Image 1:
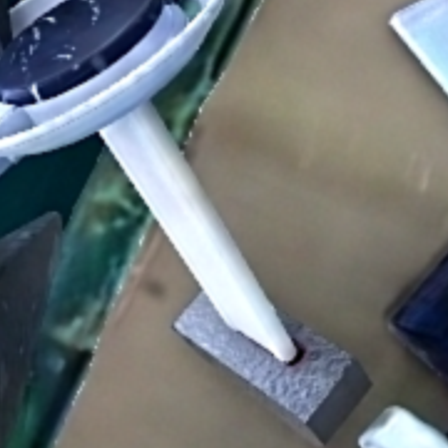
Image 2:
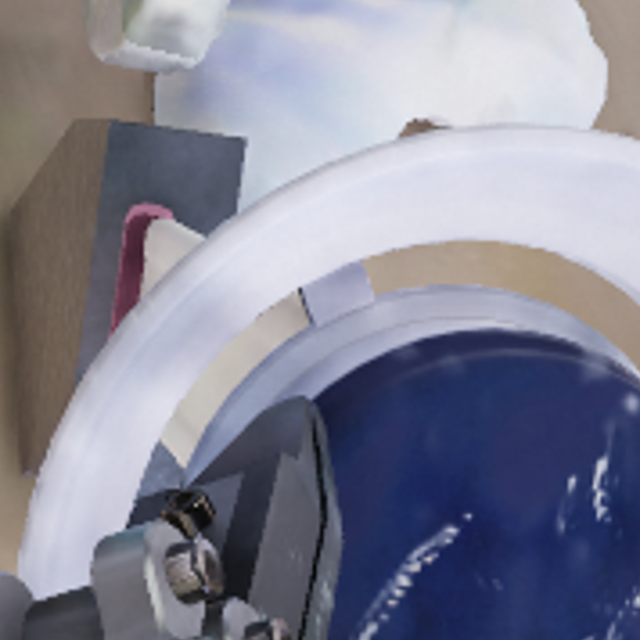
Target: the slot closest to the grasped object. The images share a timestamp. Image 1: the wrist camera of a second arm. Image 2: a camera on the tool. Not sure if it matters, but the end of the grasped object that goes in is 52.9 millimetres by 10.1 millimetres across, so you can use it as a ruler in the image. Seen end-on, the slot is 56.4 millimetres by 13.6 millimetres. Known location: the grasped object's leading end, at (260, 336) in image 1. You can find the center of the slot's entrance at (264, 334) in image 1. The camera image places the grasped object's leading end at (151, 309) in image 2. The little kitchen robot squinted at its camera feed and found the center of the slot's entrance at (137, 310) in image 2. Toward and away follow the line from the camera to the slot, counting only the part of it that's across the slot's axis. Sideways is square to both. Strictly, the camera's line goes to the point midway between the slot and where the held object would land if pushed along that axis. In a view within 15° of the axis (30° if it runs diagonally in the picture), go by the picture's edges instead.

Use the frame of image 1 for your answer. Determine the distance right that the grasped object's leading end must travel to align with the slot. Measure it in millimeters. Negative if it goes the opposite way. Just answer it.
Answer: 2.4
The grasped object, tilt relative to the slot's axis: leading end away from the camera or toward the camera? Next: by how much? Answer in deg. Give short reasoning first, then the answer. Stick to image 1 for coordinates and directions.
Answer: If it were straight, the grasped object would be seen about 37° from end-on
It's seen about 43° from end-on
Its tail end leans 43 - 37 = 6° away from the camera, so its leading end points toward the camera
Final answer: Toward, 6°
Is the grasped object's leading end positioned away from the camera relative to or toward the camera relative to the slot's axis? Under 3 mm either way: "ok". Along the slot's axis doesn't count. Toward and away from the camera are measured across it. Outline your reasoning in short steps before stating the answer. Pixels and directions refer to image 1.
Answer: Image 1: leading end at (260, 336), slot at (264, 334)
Image 2: leading end at (151, 309), slot at (137, 310)
Let g be the gap along the axis, d the offset away from image 1's camera, and s the offset to the right in image 1
s ≈ -2.4 mm
In image 1 it looks 0.6 mm out along the axis: 0.6 g + 0.8 d = 0.6
In image 2 it looks -1.8 mm across the axis (down is positive): 1.0 d + 0.04 s = -1.8
Solving: g = 3.3 mm, d = -1.7 mm
Final answer: ok
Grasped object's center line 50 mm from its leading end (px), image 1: (224, 278)
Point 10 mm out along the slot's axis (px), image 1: (257, 325)
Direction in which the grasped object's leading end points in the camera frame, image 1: [0.38, 0.57, 0.73]
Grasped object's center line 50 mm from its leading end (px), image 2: (198, 350)
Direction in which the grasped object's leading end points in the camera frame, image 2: [-0.14, -0.18, 0.97]
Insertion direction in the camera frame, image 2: [-0.25, -0.12, 0.96]
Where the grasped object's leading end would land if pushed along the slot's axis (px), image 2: (147, 308)
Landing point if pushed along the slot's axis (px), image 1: (263, 339)
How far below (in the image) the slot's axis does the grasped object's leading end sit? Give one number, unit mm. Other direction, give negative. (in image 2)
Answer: -1.8
